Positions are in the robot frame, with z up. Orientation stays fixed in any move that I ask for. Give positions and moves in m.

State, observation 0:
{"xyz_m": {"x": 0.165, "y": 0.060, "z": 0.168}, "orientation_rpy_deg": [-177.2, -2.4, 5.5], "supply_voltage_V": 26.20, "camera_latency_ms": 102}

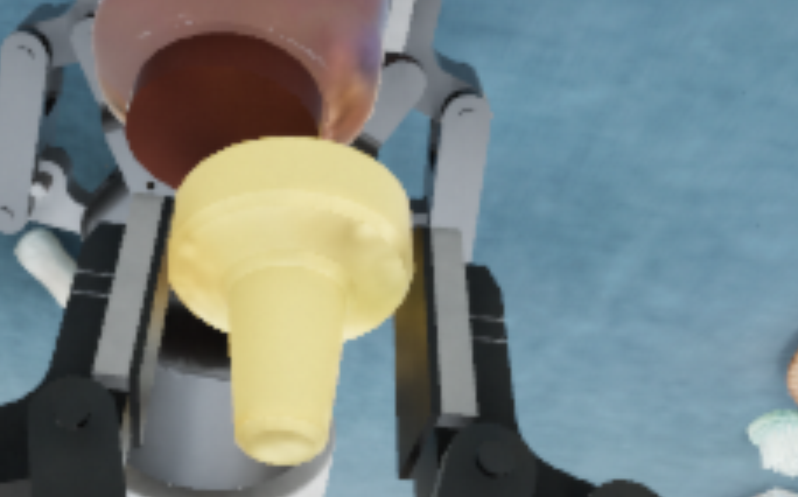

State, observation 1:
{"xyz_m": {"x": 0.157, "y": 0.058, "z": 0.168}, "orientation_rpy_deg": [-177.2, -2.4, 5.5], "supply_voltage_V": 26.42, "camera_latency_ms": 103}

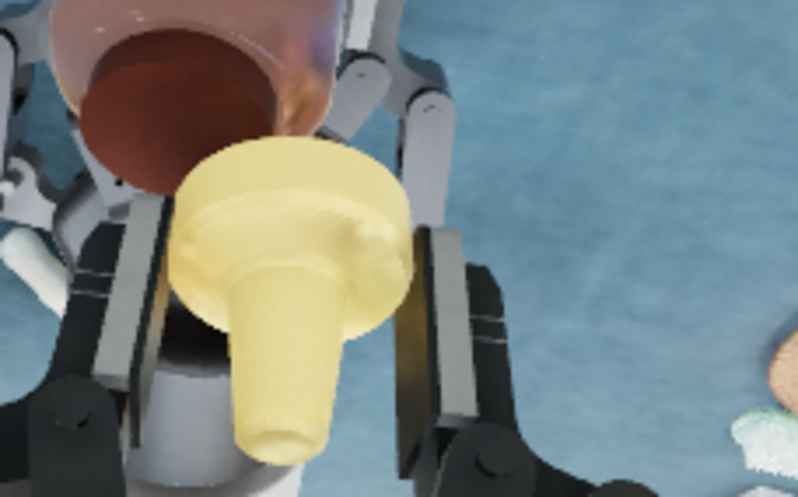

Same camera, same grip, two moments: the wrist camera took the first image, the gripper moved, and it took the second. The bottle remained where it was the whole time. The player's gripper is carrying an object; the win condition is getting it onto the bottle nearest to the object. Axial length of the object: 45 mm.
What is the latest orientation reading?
[-177.2, -2.4, 5.5]

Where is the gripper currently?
{"x": 0.157, "y": 0.058, "z": 0.168}

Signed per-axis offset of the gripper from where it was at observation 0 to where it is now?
{"x": -0.008, "y": -0.002, "z": 0.000}

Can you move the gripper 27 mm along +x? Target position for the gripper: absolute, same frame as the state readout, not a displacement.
{"x": 0.184, "y": 0.058, "z": 0.168}
